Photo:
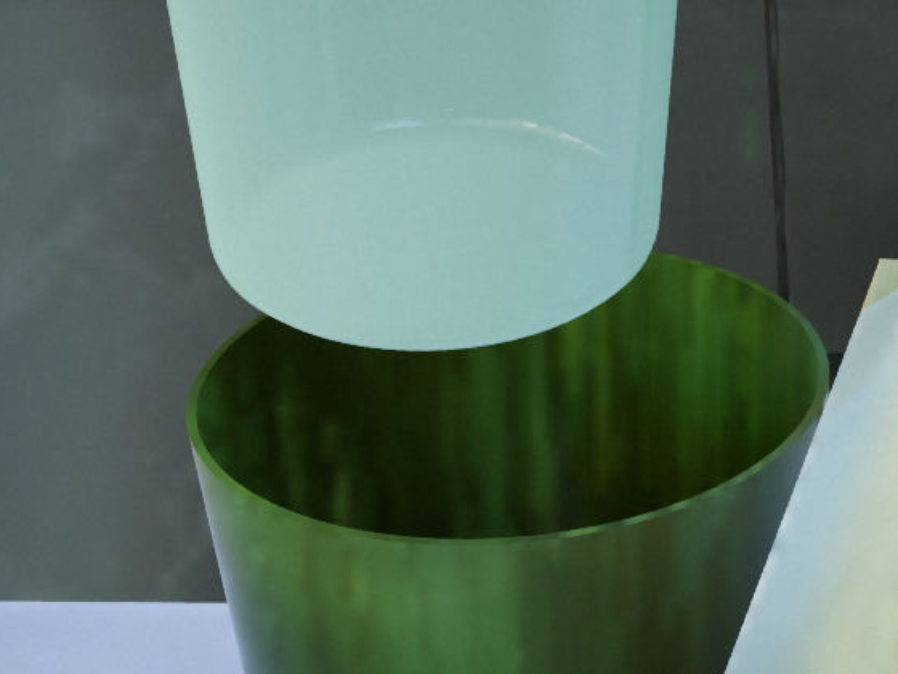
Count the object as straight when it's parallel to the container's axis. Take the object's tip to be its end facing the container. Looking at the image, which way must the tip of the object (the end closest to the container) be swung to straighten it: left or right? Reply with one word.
right
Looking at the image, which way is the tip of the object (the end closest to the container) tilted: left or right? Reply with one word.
left
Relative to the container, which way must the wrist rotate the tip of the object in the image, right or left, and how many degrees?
Right, 2 degrees
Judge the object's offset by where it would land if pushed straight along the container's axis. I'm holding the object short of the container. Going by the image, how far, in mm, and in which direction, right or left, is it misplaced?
7.0 mm, left
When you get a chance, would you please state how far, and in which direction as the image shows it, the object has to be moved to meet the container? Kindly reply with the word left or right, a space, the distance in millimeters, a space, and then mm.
right 7.0 mm
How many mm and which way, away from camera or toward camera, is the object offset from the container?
2.9 mm away from the camera.
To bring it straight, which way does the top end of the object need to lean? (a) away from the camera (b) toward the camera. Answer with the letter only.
a
